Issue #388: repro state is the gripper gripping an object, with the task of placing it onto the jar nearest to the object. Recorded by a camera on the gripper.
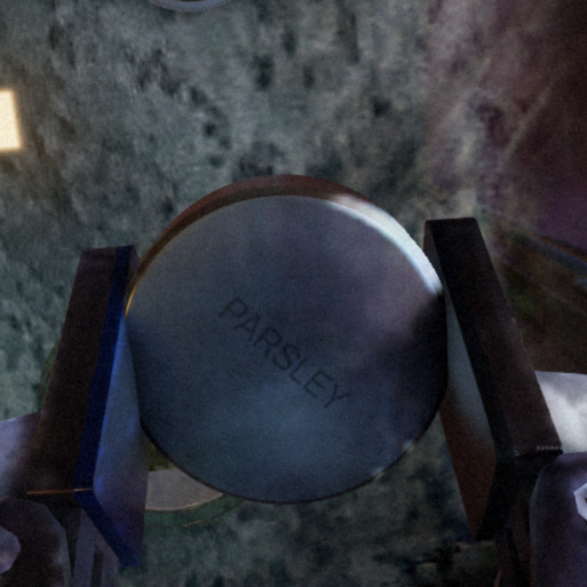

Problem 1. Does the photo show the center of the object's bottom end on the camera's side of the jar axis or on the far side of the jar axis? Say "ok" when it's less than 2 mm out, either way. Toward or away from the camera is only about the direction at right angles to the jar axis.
camera's side
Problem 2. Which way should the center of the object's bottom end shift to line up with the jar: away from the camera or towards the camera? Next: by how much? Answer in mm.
24 mm away
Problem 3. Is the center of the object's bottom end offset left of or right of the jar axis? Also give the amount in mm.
15 mm right
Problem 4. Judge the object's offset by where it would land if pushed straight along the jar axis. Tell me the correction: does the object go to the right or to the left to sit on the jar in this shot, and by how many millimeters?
To the left, 15 millimeters
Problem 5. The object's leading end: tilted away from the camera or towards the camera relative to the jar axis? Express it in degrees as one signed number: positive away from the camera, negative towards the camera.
-1
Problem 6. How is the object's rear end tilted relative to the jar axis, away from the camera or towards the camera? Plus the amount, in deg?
1 degree away
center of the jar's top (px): x=157, y=428
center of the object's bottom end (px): x=284, y=323
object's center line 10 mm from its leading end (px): x=285, y=347
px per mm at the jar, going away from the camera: 5.7
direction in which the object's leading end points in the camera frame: [-0.01, -0.21, 0.98]
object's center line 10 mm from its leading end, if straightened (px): x=285, y=345
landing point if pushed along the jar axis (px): x=284, y=312
